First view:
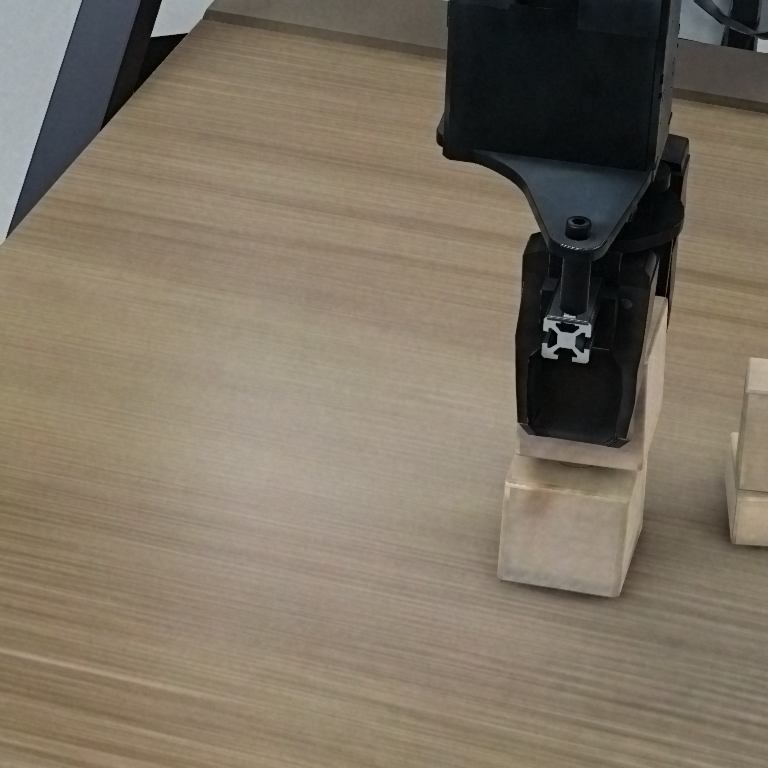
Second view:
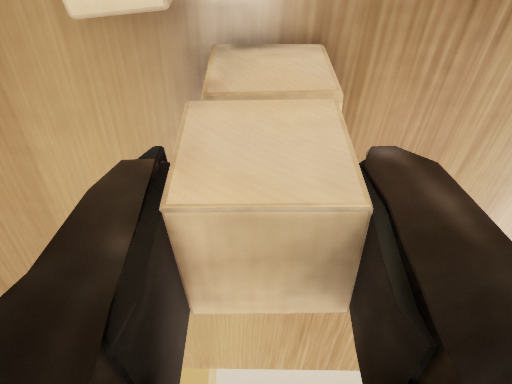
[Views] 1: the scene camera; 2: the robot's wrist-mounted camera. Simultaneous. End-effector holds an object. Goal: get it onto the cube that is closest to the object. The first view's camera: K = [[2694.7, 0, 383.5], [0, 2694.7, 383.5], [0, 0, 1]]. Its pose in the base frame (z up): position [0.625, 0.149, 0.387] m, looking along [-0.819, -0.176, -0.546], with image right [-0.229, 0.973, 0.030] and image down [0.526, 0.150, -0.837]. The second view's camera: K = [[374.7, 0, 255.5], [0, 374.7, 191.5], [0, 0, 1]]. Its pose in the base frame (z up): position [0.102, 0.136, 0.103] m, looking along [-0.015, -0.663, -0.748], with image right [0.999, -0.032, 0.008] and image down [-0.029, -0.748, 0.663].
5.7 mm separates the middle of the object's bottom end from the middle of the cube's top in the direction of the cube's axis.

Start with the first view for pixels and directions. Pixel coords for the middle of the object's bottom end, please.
(589, 429)

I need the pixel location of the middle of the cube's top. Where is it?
(578, 453)

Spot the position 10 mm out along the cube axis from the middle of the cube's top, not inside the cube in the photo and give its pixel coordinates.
(581, 417)

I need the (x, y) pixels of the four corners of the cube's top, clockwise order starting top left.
(529, 407), (650, 426), (630, 500), (503, 480)

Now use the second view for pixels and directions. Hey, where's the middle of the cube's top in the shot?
(272, 150)

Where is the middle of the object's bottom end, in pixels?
(264, 158)

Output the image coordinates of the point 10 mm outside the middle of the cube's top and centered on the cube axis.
(274, 177)

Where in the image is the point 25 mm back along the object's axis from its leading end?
(266, 245)

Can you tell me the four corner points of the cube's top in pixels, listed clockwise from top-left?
(198, 96), (347, 91), (332, 194), (213, 198)

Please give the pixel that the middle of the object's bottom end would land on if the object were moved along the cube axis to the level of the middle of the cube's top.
(264, 144)

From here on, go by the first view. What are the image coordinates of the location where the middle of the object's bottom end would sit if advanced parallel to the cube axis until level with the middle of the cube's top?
(587, 449)

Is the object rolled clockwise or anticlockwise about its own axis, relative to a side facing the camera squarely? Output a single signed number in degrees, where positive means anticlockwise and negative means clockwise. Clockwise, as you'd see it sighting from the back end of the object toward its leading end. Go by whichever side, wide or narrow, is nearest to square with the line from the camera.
-7

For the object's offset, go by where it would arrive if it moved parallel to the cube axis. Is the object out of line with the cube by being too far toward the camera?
No

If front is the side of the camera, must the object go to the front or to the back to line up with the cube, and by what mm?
To the front, 1.8 mm.

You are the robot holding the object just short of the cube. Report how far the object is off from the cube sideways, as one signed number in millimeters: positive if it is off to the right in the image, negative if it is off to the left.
+2.2 mm

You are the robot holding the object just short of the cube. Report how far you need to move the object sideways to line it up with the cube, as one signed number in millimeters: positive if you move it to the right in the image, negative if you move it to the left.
-2.2 mm

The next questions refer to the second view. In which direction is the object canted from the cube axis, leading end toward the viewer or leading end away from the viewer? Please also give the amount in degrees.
toward, 1 degree

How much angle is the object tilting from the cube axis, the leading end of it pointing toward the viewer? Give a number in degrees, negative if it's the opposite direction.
1
